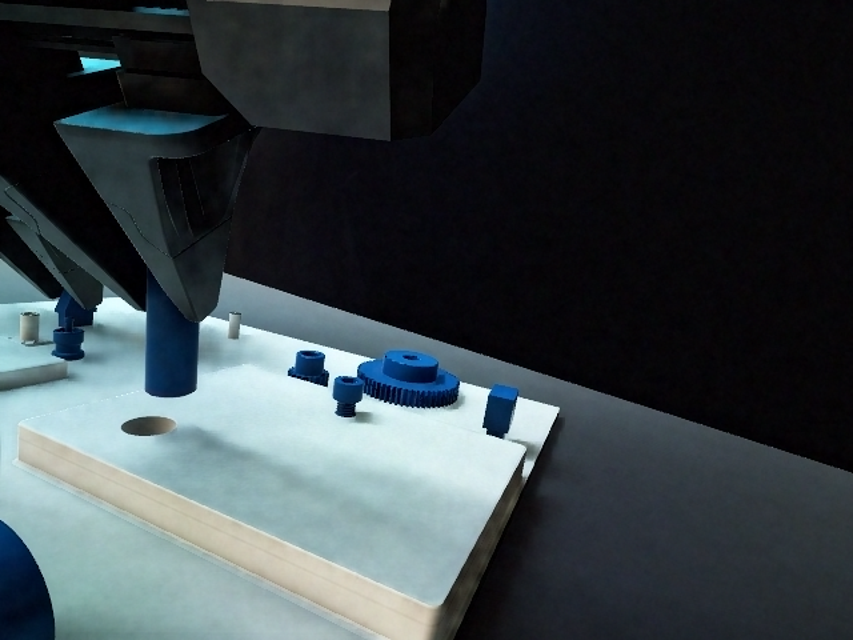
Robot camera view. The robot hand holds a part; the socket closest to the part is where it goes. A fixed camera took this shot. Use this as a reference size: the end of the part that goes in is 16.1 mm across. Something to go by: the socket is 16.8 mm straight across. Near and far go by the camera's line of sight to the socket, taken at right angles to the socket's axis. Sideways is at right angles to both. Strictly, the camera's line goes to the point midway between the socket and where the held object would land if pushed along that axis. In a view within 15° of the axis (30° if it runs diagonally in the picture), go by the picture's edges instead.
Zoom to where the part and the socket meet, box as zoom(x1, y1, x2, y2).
zoom(50, 250, 280, 480)
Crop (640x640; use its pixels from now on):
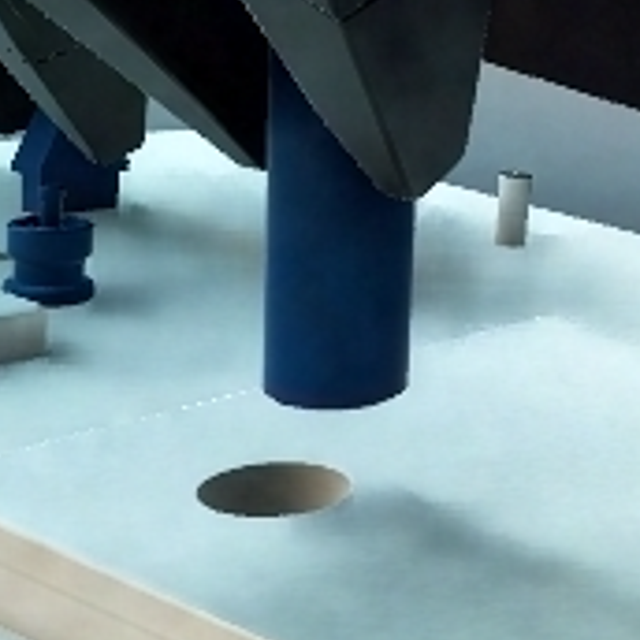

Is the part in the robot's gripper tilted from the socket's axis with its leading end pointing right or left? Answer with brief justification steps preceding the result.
Leading end at (336, 388)
20 mm back along its center line: (342, 232)
If it were straight, that would be at (347, 231)
The difference has a component of 4.9 px left
At about 9.28 px/mm, that's 4.9 / 9.28 = 0.5 mm
Its top leans asin(0.5 / 20) = 1° that way, so its leading end points right
Answer: right

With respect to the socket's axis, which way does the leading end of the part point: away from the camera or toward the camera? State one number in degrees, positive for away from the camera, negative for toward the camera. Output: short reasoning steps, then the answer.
Leading end at (336, 388)
20 mm back along its center line: (342, 232)
If it were straight, that would be at (347, 231)
The difference has a component of 1.0 px toward the camera
At about 1.98 px/mm, that's 1.0 / 1.98 = 0.5 mm
Its top leans asin(0.5 / 20) = 1° that way, so its leading end points away from the camera
Answer: +1

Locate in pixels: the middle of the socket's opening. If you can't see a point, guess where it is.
(276, 487)

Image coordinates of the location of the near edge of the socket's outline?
(273, 516)

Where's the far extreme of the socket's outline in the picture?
(279, 461)

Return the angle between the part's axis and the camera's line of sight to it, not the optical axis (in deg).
69

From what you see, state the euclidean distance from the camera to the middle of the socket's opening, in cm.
19.9 cm

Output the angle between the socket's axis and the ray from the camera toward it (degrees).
67

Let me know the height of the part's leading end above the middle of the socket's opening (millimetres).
13.8

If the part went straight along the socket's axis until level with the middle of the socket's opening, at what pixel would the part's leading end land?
(329, 492)

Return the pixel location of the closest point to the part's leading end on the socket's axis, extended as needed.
(282, 382)

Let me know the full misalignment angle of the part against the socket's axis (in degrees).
2
